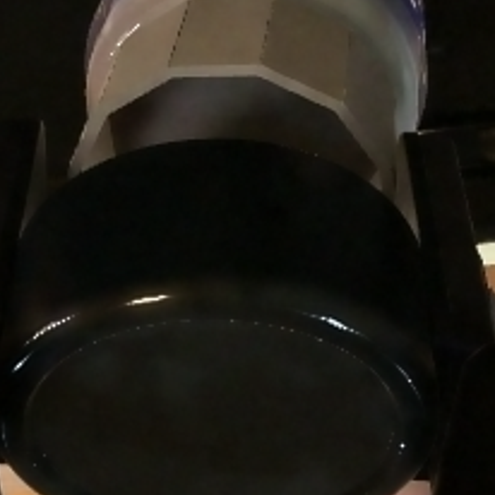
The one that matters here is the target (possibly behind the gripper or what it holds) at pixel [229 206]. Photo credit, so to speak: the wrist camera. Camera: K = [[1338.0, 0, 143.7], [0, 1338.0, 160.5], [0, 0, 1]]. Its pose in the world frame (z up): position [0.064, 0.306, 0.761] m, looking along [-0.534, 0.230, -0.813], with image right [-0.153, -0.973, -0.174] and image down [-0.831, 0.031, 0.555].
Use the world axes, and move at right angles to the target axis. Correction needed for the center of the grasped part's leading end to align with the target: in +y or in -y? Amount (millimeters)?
+y, 0.5 mm

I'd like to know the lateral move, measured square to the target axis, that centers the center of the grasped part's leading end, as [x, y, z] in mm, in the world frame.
[0.6, 0.5, 0.0]

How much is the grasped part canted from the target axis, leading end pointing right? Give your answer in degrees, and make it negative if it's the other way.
-7

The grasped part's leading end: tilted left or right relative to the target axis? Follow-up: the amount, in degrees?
Left, 7 deg

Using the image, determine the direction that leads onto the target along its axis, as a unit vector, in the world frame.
[0.00, 0.00, -1.00]

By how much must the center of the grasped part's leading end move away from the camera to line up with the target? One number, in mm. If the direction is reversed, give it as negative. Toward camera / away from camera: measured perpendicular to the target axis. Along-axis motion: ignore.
-0.4

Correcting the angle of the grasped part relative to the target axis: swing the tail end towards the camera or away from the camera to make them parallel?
Towards

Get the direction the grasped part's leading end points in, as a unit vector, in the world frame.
[0.19, 0.07, -0.98]
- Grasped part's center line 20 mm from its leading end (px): (214, 430)
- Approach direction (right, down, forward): [0.17, -0.56, 0.81]
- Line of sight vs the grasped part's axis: 49 deg
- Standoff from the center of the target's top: 12.8 mm
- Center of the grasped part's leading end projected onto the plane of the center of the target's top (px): (234, 210)
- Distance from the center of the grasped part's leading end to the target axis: 0.8 mm
